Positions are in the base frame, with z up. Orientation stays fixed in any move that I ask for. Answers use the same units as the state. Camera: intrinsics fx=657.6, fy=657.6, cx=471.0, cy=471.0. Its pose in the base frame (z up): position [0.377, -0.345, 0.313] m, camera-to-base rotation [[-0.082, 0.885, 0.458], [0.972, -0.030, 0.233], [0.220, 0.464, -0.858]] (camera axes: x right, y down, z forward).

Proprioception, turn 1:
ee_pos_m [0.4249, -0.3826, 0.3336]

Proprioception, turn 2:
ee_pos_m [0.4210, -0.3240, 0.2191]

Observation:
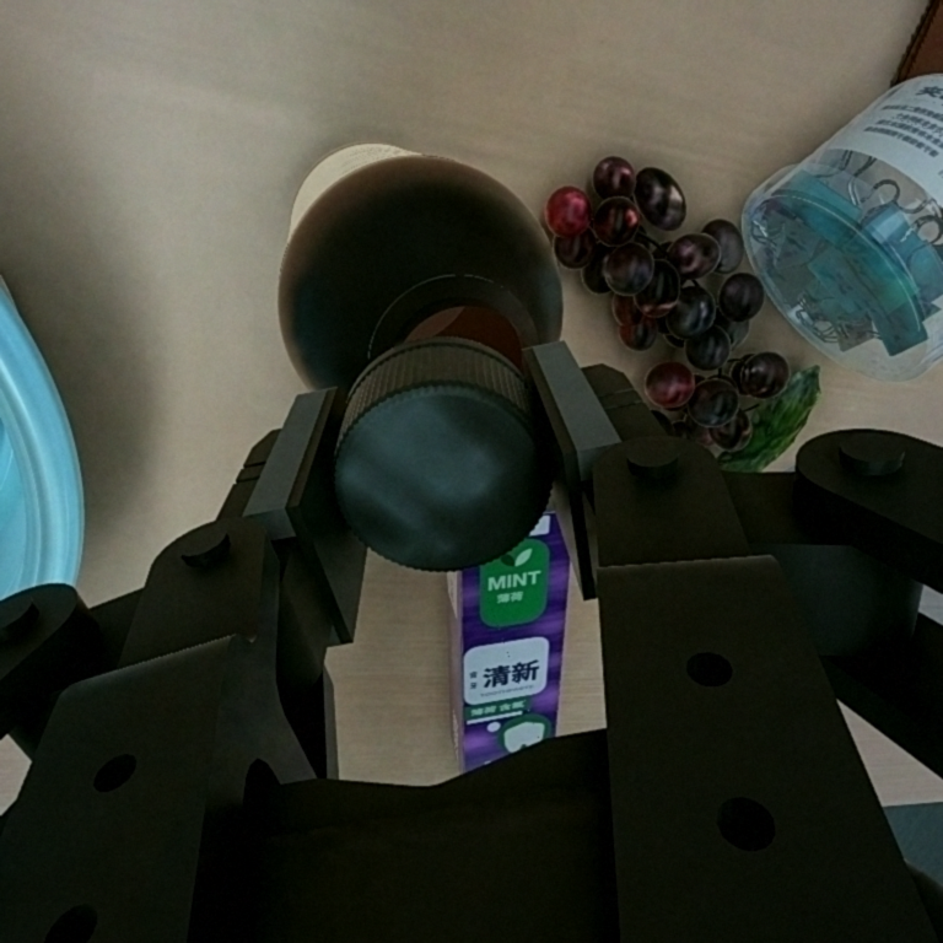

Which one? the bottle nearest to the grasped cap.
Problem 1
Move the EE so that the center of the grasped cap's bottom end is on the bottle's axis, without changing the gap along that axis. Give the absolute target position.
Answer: [0.4171, -0.3178, 0.2191]
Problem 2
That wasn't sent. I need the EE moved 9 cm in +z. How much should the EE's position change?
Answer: [0.0000, 0.0000, 0.0900]
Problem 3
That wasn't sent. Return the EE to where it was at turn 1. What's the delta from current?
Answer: [0.0039, -0.0586, 0.1145]
